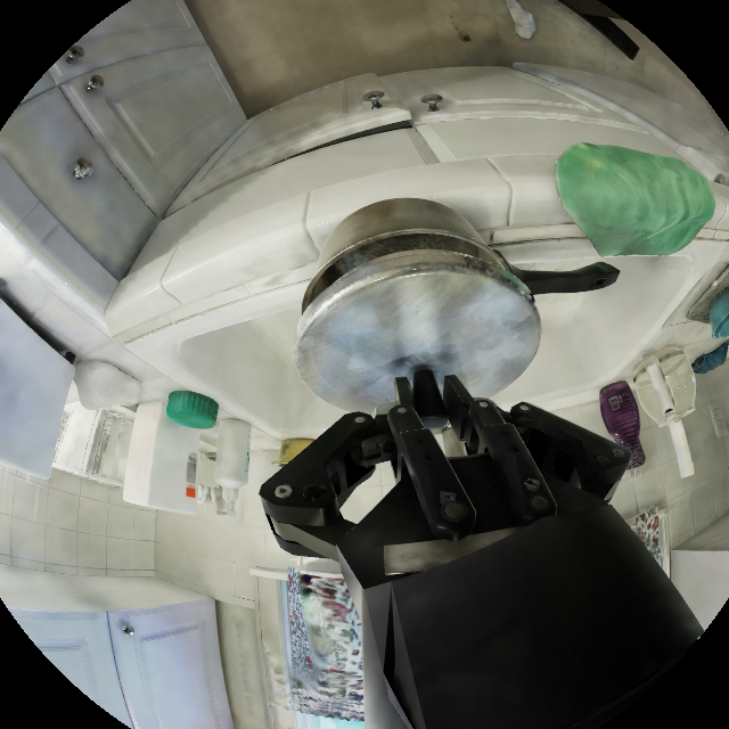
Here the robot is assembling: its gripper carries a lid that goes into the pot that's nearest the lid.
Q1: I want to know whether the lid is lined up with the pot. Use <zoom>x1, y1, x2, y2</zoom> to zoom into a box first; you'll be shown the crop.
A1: <zoom>190, 170, 630, 610</zoom>
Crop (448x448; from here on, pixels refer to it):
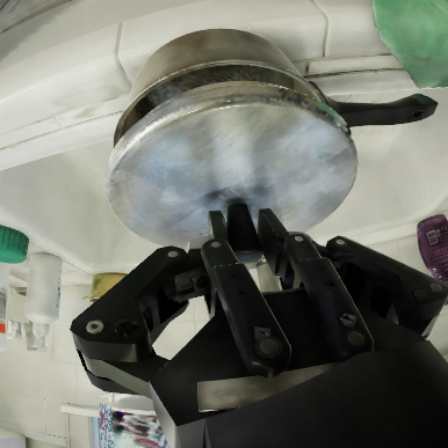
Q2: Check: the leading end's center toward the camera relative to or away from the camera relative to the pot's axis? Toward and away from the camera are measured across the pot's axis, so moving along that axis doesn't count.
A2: toward
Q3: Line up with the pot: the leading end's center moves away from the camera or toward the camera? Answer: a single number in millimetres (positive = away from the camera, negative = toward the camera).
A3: +12
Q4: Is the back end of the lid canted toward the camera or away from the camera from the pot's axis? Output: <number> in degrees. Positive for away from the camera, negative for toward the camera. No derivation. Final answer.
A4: -5
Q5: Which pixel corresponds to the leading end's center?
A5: (231, 171)
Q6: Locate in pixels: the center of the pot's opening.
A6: (225, 151)
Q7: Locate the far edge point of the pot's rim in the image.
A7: (233, 199)
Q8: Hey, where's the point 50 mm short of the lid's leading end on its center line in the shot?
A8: (242, 242)
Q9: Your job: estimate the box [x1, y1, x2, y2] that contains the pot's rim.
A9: [116, 64, 326, 201]
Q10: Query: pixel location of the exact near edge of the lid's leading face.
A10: (215, 82)
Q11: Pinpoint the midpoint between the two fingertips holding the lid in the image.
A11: (239, 225)
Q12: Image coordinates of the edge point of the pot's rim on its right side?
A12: (326, 135)
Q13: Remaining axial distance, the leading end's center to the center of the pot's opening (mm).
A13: 26 mm
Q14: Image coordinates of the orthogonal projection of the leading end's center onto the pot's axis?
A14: (230, 181)
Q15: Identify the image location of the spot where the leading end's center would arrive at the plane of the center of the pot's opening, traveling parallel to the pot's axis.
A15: (225, 140)
